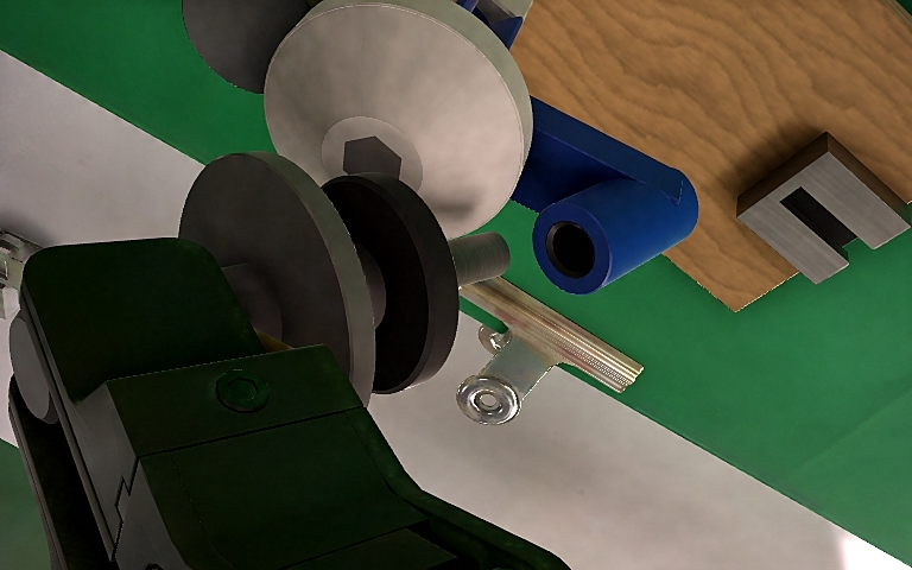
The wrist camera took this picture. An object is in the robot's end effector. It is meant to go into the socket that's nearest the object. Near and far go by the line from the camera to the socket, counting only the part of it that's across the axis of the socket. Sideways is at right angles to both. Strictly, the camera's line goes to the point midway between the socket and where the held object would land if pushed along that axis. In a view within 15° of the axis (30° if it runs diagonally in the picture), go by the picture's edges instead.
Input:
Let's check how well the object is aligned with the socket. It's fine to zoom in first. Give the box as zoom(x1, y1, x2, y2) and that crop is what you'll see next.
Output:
zoom(360, 180, 670, 490)
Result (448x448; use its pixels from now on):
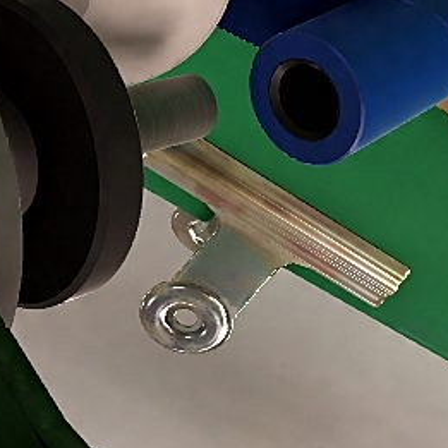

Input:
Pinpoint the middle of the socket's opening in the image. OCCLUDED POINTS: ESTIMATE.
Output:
[303, 99]

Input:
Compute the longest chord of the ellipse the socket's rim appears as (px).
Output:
72 px

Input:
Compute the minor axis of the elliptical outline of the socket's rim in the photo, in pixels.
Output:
55 px

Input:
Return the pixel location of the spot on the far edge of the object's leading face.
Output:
[177, 116]

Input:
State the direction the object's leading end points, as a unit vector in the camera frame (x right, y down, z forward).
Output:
[0.72, -0.19, 0.67]

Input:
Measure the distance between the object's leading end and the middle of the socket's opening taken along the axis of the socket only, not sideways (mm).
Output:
8 mm

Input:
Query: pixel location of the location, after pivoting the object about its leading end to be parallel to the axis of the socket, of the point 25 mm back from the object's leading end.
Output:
[53, 179]

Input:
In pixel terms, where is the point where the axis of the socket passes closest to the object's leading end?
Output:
[266, 120]

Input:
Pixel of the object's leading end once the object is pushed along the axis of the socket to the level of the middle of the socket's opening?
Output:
[235, 85]

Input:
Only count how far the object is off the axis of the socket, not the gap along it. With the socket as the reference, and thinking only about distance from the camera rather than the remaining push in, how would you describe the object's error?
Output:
Further from the camera than the target

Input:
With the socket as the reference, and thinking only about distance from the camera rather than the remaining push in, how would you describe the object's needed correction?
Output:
Closer to the camera

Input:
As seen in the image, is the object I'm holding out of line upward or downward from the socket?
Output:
upward

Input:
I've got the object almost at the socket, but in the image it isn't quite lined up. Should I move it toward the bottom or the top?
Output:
bottom

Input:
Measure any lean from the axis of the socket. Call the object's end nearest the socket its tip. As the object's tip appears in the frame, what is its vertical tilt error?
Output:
Tip tilted down

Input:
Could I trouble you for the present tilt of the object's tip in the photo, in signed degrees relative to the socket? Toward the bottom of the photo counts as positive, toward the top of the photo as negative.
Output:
+9°
